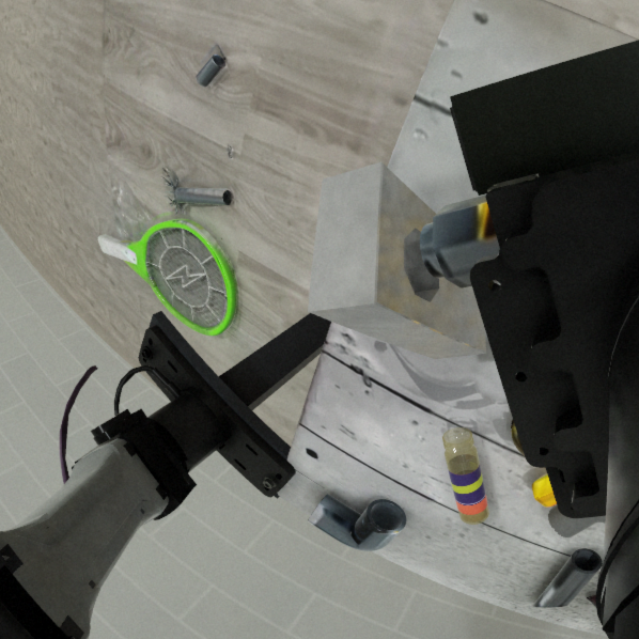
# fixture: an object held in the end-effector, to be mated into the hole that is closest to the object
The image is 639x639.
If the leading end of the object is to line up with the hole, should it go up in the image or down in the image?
down
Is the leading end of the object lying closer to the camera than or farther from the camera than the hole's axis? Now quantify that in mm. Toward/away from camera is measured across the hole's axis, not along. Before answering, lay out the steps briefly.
Leading end at [433, 251], hole at [422, 265]
Gap along the axis ≈ 15.4 mm
Pushed straight in, it lands at [398, 258]
Its miss has a component of 22.2 px closer to the camera
Scale that way ≈ 1.1 px/mm
Offset = 22.2 / 1.1 = 20.2 mm
=> closer, 20.2 mm
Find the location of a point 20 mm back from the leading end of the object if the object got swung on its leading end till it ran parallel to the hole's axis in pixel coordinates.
[482, 240]
